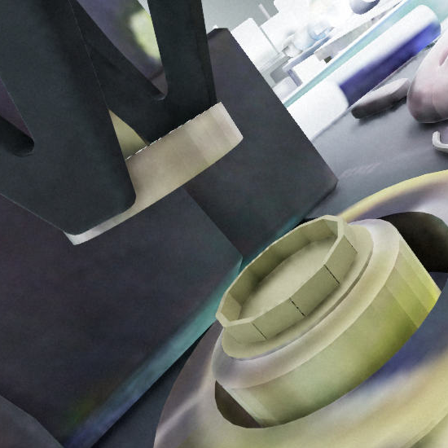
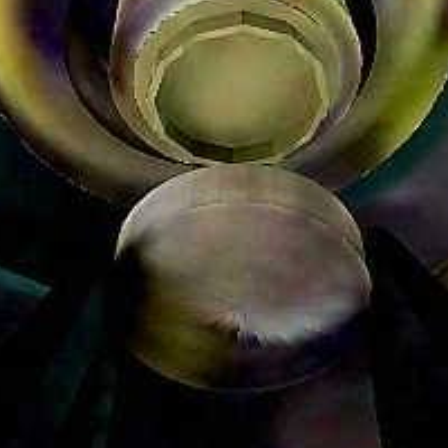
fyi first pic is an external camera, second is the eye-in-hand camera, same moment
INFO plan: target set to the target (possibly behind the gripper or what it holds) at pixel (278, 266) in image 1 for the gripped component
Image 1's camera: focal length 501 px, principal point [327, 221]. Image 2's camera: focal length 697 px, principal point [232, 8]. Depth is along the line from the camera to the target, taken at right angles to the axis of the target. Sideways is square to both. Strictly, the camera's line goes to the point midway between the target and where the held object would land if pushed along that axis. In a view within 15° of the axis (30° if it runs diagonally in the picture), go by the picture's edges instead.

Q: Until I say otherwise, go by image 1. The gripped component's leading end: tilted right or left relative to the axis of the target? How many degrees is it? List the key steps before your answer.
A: Leading end at [161, 187]
10 mm back along its center line: [131, 145]
If it were straight, that would be at [127, 148]
The difference has a component of 5.3 px right
At about 5.06 px/mm, that's 5.3 / 5.06 = 1.0 mm
Its tail end leans asin(1.0 / 10) = 6° that way, so its leading end points left
Final answer: 6° left
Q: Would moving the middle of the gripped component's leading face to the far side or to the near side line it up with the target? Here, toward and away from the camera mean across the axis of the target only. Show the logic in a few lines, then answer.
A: Image 1: leading end at [161, 187], target at [278, 266]
Image 2: leading end at [239, 262], target at [239, 102]
Let g be the gap along the axis, d the offset away from image 1's camera, and s the offset to the right in image 1
s ≈ -7.8 mm
In image 1 it looks 28.5 mm out along the axis: 0.95 g + 0.32 d + 0.01 s = 28.5
In image 2 it looks -2.4 mm across the axis (right is positive): -0.85 d - 0.53 s = -2.4
Solving: g = 27.5 mm, d = 7.7 mm
Final answer: Near side
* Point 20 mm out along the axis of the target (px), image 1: [218, 194]
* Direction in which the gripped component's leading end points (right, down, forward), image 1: [0.49, 0.81, 0.30]
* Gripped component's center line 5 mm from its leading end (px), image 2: [239, 287]
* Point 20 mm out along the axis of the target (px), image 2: [246, 179]
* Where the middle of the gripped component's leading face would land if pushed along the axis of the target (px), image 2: [231, 146]
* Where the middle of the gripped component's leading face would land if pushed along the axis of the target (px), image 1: [244, 281]
